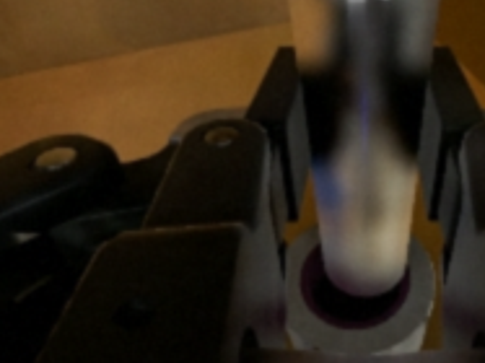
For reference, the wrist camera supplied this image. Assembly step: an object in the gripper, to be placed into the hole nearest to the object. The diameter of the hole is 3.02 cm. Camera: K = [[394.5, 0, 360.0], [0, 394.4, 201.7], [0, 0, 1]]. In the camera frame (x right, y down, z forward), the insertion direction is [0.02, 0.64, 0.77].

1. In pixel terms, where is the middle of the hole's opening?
(355, 276)
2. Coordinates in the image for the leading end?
(365, 263)
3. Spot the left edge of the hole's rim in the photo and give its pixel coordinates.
(307, 277)
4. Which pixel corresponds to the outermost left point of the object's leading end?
(324, 264)
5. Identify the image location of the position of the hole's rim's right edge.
(402, 274)
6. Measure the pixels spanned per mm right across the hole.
3.1
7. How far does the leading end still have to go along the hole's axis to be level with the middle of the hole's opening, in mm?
1.1 mm
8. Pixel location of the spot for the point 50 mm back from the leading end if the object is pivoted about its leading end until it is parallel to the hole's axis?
(363, 147)
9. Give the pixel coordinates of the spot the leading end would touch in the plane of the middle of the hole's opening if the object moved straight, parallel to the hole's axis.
(365, 264)
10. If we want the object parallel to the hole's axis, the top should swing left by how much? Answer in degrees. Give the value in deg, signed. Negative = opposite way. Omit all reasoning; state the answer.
0
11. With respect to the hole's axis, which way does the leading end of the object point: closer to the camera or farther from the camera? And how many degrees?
Closer, 4°
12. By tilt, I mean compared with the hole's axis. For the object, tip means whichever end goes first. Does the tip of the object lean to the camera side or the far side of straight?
It leans to the camera side, by 4°.
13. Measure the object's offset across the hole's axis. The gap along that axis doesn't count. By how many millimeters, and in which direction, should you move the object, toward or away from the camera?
3.9 mm toward the camera
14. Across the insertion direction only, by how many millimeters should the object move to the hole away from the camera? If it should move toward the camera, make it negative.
-3.9 mm
